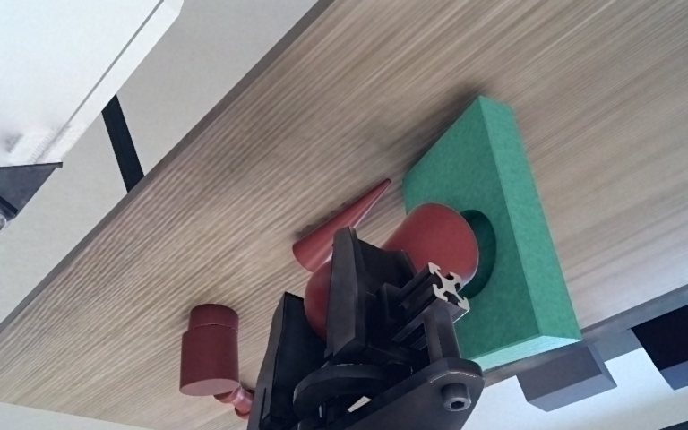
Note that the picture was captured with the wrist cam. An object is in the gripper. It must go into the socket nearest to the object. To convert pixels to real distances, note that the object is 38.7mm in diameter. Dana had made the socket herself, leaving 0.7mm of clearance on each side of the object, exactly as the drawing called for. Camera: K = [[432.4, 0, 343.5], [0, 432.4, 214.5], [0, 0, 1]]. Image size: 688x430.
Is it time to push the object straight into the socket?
Not yet. Tilt the object's tail end 26° toward the top of the picture and 20° away from the viewer, pivoting on its leading end. Shift the object 2.5 mm toward the bottom of the picture. Then push it straight in.
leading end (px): (441, 244)
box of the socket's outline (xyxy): [437, 209, 496, 300]
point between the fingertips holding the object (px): (335, 275)
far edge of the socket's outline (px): (438, 249)
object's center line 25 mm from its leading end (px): (402, 264)
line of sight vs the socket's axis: 53°
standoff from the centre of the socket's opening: 12.2 mm
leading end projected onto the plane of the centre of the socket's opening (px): (464, 248)
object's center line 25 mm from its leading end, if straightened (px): (390, 234)
